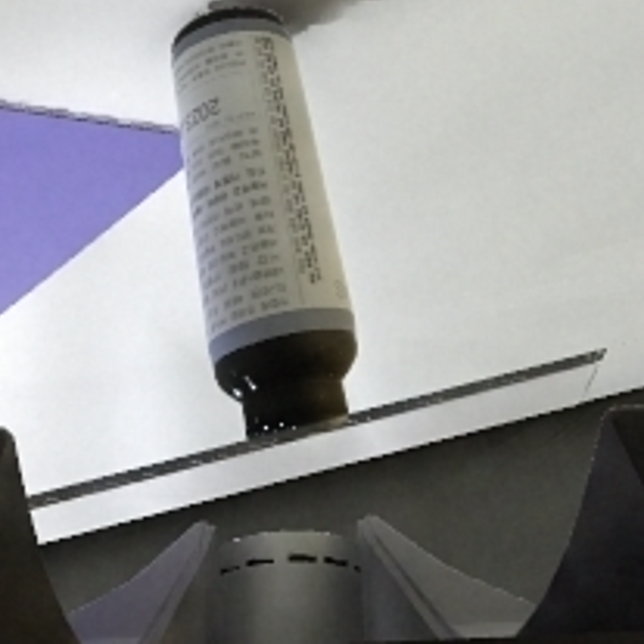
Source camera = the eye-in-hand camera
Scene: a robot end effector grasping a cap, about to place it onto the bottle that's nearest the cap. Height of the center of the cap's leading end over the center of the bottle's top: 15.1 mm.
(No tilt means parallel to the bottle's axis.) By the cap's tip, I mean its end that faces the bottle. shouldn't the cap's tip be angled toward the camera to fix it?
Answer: yes
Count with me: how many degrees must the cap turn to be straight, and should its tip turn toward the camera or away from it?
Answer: 10 degrees, toward the camera.
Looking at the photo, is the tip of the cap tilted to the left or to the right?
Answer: To the right.
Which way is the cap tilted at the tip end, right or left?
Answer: Right
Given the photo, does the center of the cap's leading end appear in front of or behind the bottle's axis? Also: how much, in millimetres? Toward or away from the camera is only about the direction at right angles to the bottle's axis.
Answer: Hard to tell from this view: probably between 2.0 mm in front and 10.0 mm behind. A closer look or another angle would help.
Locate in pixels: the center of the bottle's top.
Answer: (298, 427)
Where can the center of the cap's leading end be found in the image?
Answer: (287, 552)
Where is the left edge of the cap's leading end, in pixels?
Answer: (214, 556)
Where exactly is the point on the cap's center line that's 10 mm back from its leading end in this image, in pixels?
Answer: (288, 638)
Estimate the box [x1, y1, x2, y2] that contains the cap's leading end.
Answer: [214, 530, 360, 573]
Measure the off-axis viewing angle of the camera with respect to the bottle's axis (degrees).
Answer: 81
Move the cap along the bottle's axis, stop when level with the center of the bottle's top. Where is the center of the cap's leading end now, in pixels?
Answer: (269, 436)
